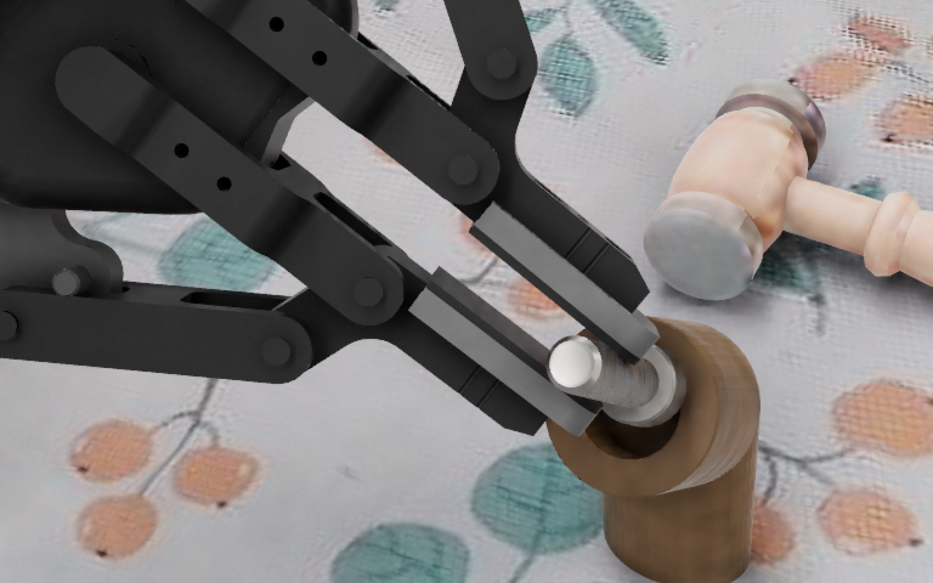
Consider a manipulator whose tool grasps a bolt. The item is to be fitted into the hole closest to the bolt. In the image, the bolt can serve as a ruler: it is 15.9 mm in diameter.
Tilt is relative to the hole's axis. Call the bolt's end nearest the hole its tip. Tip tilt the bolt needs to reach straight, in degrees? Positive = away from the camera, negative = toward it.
-3°

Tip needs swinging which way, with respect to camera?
Toward the camera.

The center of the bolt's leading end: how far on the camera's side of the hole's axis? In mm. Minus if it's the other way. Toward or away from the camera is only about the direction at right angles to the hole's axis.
4

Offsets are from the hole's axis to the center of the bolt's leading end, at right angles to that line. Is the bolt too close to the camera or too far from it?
Too close

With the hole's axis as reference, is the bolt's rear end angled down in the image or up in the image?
Up

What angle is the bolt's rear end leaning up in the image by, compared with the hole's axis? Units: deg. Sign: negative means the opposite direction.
4
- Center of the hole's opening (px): (629, 406)
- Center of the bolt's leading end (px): (646, 386)
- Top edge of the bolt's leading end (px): (645, 344)
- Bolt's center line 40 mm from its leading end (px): (588, 368)
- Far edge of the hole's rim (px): (578, 408)
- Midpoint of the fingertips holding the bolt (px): (583, 353)
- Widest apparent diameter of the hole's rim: 107 px
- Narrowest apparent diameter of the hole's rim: 102 px
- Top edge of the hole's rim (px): (626, 352)
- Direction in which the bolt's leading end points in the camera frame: [0.35, 0.13, 0.93]
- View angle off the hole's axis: 18°
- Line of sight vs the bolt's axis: 15°
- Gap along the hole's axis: 2 mm
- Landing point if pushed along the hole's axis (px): (650, 386)
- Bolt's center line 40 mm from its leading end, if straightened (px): (577, 387)
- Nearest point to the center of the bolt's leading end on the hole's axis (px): (625, 406)
